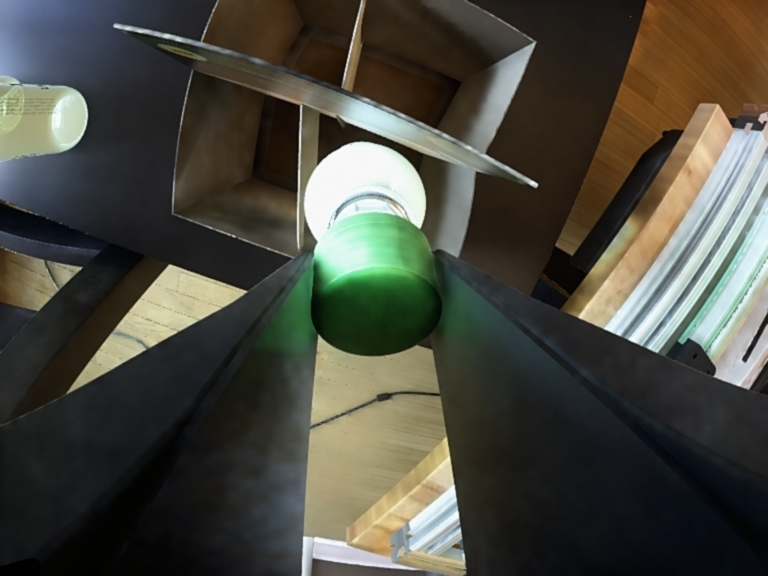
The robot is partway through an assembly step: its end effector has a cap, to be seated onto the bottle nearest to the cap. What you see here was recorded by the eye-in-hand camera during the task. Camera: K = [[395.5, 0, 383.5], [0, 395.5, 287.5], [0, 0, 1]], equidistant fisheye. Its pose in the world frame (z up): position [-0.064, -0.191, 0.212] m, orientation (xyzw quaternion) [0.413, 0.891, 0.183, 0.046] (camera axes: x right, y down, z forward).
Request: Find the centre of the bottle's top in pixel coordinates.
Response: (372,252)

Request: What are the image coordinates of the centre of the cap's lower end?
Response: (372,261)

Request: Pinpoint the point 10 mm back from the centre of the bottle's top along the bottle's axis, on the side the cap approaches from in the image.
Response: (374,266)

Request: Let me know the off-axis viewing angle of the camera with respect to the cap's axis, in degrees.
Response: 39°

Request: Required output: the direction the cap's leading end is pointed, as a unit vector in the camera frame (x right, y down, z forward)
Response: [-0.08, -0.68, 0.73]

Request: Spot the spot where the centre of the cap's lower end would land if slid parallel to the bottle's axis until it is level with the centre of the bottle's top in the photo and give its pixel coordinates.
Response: (371,255)

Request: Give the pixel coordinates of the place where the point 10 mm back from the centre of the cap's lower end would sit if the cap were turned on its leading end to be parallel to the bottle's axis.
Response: (374,277)

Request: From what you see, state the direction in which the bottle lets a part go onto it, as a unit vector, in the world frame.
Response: [0.00, 0.00, -1.00]

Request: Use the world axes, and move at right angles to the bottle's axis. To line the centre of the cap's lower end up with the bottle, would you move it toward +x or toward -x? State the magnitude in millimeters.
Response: -x, 0.7 mm

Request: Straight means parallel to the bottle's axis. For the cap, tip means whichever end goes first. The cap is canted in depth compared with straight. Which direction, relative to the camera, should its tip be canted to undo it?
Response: Away from the camera

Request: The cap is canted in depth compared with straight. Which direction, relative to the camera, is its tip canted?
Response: Toward the camera

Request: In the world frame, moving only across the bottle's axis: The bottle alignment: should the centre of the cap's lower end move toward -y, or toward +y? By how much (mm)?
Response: -y, 0.3 mm

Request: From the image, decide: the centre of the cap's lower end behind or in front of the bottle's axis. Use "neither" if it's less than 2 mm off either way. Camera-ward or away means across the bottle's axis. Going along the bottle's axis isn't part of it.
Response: neither

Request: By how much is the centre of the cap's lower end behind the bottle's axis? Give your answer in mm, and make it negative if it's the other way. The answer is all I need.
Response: 0.7
